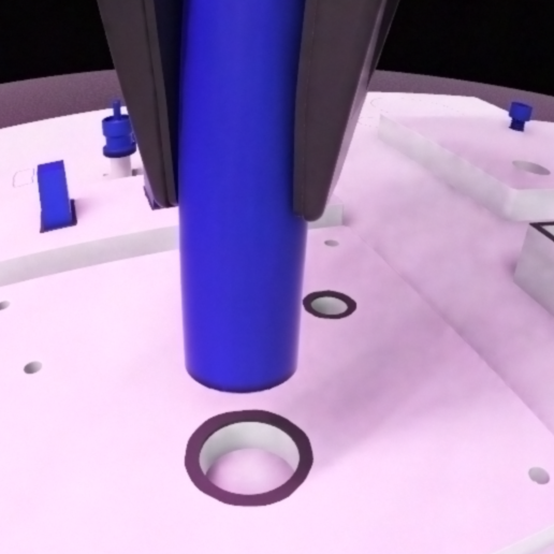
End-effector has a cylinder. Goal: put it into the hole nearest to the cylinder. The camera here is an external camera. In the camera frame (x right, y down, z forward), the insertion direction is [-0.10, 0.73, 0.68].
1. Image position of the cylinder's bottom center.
x=241, y=363
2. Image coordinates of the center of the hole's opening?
x=249, y=454
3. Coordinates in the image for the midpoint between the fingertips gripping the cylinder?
x=243, y=191
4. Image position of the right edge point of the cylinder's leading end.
x=297, y=362
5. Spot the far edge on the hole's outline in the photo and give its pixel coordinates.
x=247, y=418
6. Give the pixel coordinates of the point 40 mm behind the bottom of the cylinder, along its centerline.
x=251, y=56
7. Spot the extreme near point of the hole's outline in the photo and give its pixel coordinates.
x=251, y=494
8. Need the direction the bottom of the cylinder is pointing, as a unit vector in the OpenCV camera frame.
[-0.10, 0.80, 0.59]
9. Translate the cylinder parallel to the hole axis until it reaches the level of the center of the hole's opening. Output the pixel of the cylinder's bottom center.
x=245, y=470
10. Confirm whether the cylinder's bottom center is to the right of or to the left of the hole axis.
Left
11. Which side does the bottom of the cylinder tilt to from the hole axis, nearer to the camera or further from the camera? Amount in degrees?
Nearer, 7°
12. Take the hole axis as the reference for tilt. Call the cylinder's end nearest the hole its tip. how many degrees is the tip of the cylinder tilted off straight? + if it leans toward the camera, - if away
+7°
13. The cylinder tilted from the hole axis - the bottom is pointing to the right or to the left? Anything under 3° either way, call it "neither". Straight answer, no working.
neither
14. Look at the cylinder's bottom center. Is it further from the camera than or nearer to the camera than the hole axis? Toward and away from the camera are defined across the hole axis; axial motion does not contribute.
Nearer
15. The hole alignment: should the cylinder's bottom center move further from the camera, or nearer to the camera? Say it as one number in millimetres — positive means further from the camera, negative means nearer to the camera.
3.5
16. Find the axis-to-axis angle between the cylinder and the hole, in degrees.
7°
